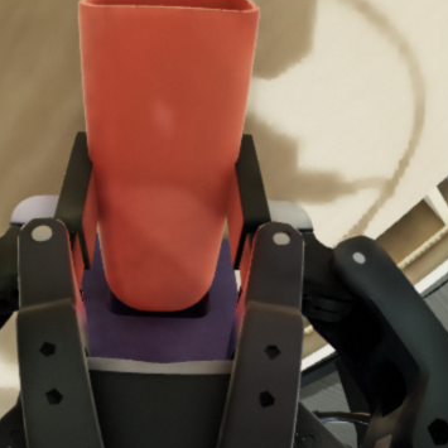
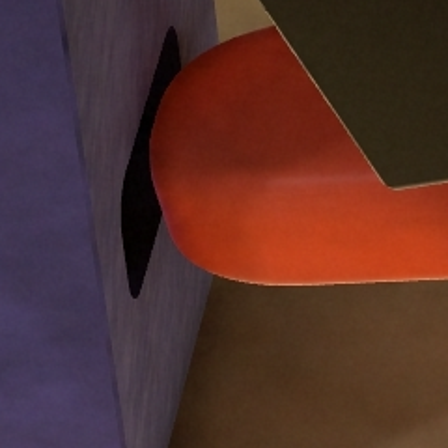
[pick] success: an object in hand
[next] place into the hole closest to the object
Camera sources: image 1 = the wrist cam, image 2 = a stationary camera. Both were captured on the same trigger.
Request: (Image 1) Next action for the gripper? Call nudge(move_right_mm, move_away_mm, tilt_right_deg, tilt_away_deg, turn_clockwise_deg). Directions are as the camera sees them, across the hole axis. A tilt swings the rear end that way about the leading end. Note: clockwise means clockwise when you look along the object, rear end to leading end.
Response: nudge(-0.3, 0.1, 0, 8, 2)
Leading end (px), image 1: (159, 296)
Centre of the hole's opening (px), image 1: (158, 298)
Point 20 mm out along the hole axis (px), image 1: (159, 262)
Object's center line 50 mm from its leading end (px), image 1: (162, 204)
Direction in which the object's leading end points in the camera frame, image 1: [-0.05, 0.83, 0.55]
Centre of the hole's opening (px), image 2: (153, 160)
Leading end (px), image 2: (164, 161)
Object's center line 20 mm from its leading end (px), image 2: (307, 151)
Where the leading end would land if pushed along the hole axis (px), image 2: (153, 161)
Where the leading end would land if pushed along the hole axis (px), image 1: (159, 299)
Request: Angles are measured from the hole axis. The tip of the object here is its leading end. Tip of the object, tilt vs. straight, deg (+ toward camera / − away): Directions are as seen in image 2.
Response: -5°
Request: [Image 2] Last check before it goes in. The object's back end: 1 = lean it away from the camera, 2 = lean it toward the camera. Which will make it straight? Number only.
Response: 1
